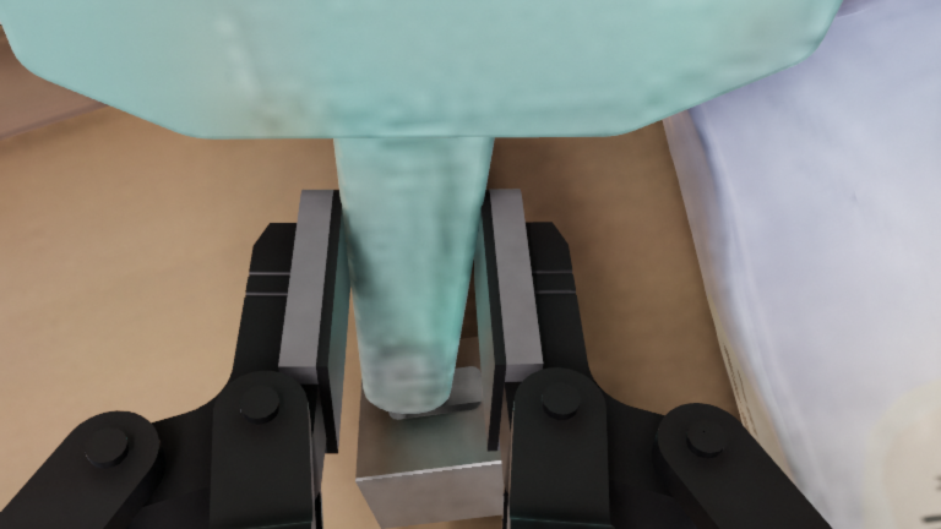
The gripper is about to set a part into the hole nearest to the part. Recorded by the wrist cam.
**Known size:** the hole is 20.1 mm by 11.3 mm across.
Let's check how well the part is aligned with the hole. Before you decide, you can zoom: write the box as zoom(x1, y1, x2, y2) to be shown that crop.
zoom(240, 180, 540, 480)
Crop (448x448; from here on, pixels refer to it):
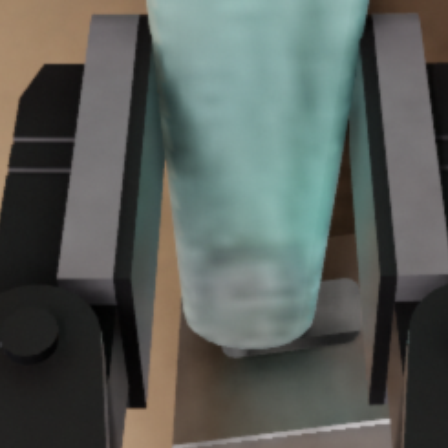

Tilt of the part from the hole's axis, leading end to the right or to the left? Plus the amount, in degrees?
left, 12°

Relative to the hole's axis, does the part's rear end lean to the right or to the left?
right

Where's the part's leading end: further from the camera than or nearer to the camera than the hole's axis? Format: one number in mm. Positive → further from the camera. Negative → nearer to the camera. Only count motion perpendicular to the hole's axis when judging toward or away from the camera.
-1.1

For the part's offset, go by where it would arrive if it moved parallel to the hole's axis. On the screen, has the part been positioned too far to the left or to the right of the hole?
It has been positioned too far to the left.

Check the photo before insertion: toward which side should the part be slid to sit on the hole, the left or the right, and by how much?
The right, 5.6 mm

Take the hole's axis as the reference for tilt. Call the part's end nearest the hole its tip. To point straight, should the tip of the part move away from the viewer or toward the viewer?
toward
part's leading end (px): (250, 325)
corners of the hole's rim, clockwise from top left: (223, 294), (358, 276), (361, 341), (220, 359)
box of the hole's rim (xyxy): [220, 276, 361, 359]
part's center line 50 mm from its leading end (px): (255, 97)
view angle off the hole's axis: 37°
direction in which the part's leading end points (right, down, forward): [-0.06, 0.62, 0.78]
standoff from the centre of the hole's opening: 3.4 mm
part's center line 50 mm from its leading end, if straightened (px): (149, 81)
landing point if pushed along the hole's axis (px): (256, 338)
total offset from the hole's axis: 5.7 mm
